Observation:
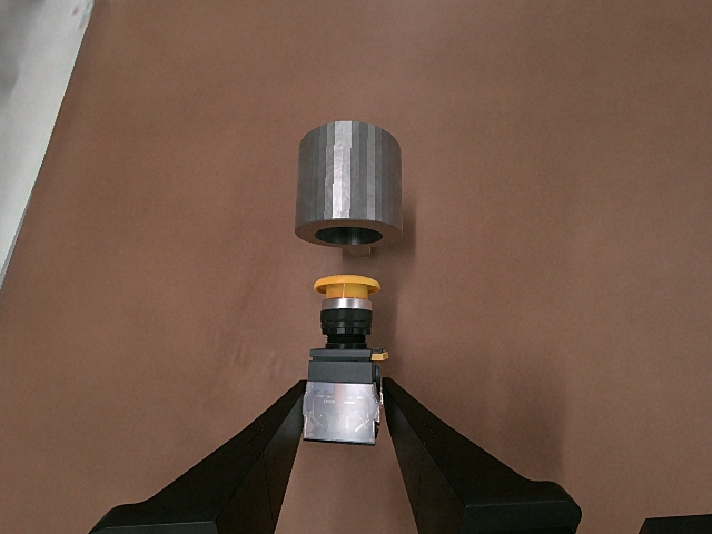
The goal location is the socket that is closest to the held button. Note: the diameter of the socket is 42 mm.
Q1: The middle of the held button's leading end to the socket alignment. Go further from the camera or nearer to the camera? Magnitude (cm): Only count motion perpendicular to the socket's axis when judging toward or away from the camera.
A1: Hard to tell from this view: somewhere between 0.4 cm nearer and 0.7 cm further. I'd look again from closer, or from another side.
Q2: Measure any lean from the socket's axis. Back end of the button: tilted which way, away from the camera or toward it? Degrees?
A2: Toward the camera, 10.2°
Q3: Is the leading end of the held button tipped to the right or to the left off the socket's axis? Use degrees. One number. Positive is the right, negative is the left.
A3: -0.4
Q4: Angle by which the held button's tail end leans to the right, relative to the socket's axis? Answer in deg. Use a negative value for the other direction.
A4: 0.4
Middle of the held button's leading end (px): (347, 280)
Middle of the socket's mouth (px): (348, 236)
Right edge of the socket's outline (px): (382, 237)
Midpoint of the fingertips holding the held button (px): (349, 383)
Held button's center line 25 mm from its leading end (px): (346, 322)
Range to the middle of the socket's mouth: 14.4 cm
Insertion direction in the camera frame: [0.01, -0.99, 0.13]
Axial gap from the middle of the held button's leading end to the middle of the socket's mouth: 2.7 cm
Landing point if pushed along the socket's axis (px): (348, 237)
